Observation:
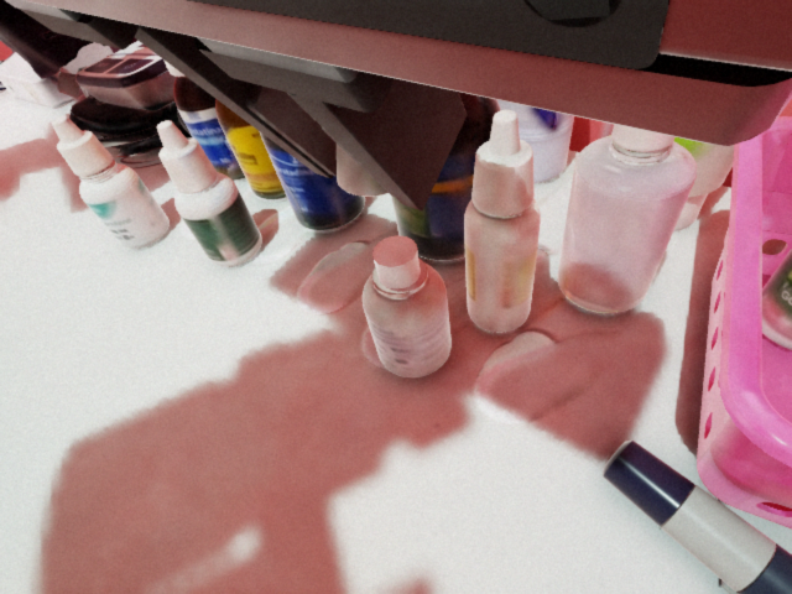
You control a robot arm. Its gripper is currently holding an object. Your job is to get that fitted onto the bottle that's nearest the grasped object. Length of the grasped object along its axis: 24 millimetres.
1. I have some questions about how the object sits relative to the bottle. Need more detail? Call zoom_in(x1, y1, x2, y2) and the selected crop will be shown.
zoom_in(290, 110, 490, 310)
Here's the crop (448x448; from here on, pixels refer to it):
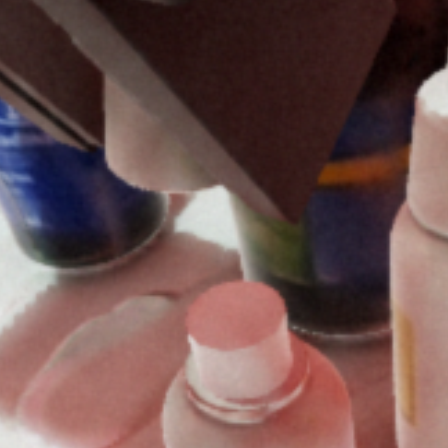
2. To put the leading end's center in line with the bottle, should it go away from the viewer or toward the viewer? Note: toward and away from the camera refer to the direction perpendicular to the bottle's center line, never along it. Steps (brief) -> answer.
Leading end at (184, 152), bottle at (234, 314)
Gap along the axis ≈ 24.2 mm
Pushed straight on, it lands at (216, 293)
Its miss has a component of 23.7 px away from the viewer
Scale that way ≈ 4.67 px/mm
Offset = 23.7 / 4.67 = 5.1 mm
=> Toward
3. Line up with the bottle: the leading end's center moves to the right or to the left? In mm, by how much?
Right, 1.9 mm
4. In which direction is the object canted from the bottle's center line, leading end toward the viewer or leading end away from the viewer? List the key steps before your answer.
If it were straight, the object would be seen about 57° from end-on
It's seen about 60° from end-on
Its rear end leans 60 - 57 = 3° away from the viewer, so its leading end points toward the viewer
=> Toward
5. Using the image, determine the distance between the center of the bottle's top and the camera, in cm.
13.9 cm
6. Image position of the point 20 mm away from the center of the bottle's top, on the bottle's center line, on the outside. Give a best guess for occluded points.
(210, 199)
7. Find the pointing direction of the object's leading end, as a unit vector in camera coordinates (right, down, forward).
[0.04, 0.70, 0.71]
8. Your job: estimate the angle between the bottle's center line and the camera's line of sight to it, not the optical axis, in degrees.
48°
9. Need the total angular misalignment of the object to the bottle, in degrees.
7°
